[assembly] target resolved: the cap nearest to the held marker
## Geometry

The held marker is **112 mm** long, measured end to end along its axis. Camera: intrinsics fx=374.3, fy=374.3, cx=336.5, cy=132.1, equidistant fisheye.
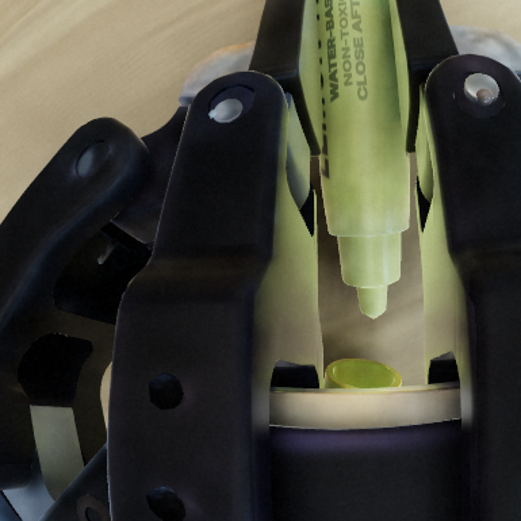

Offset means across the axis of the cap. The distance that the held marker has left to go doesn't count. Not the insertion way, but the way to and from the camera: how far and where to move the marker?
3.2 mm closer to the camera
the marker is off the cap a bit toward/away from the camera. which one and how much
away, 3.2 mm
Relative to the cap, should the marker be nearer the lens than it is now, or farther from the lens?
Nearer
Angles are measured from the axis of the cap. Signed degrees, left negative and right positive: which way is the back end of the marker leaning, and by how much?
-12°
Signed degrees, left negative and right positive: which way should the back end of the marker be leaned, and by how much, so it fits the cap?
+12°
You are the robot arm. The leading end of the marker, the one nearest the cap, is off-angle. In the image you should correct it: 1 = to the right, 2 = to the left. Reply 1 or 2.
2
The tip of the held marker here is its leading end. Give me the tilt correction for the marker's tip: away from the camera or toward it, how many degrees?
Toward the camera, 4°
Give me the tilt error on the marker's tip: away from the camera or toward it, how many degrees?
Away from the camera, 4°
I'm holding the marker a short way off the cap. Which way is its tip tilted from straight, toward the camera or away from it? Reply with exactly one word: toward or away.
away
